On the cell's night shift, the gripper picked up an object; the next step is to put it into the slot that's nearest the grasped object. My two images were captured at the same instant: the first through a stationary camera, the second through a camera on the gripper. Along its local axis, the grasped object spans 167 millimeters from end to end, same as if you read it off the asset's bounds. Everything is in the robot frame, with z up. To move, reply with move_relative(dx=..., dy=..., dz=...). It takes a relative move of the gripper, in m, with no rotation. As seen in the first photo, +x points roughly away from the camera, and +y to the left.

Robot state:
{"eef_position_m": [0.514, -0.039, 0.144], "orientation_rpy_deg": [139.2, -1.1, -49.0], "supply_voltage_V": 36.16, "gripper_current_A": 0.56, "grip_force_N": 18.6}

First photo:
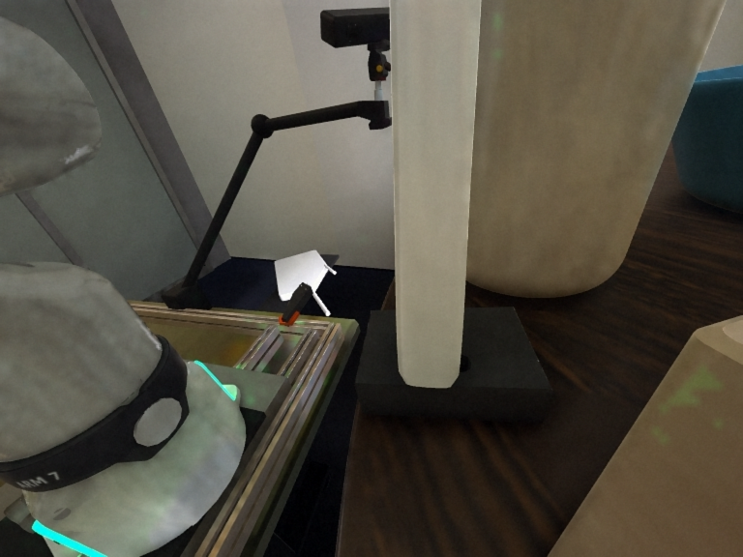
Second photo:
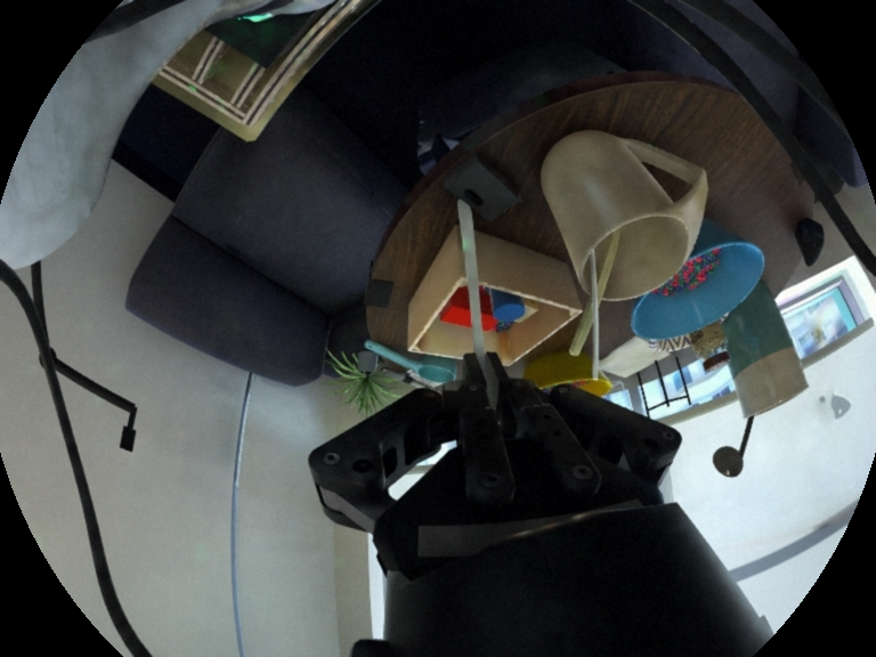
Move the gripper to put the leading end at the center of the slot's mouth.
move_relative(dx=0.008, dy=-0.002, dz=-0.001)
